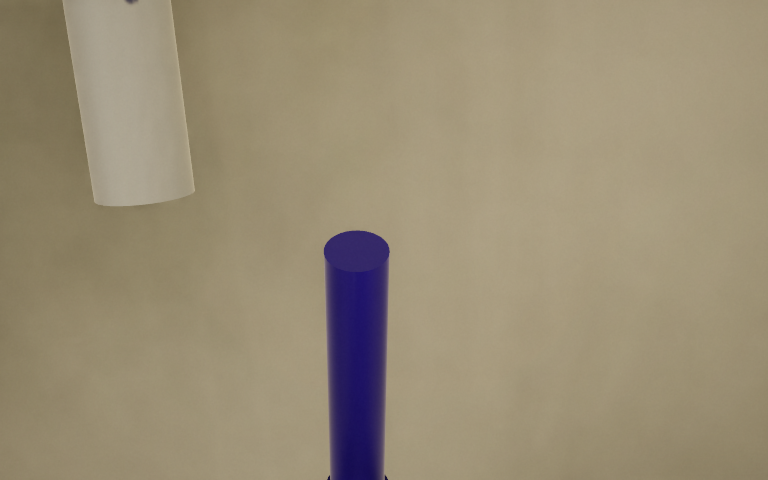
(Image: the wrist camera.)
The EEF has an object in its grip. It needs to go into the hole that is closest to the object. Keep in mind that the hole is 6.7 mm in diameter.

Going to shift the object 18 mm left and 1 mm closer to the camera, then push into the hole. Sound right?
Not yet. Tilt the object's rear end 24° closer to the camera, pivoting on its leading end. Then make that move, and guide it straight in.
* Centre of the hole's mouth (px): (145, 195)
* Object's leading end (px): (356, 250)
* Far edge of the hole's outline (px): (149, 188)
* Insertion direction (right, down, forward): [-0.07, -0.97, -0.25]
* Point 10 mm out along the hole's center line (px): (161, 307)
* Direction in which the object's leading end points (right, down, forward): [0.02, -0.78, -0.62]
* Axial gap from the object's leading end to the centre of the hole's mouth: 7 mm
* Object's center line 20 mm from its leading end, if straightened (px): (371, 449)
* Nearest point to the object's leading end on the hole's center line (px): (156, 274)
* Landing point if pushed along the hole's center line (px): (350, 174)
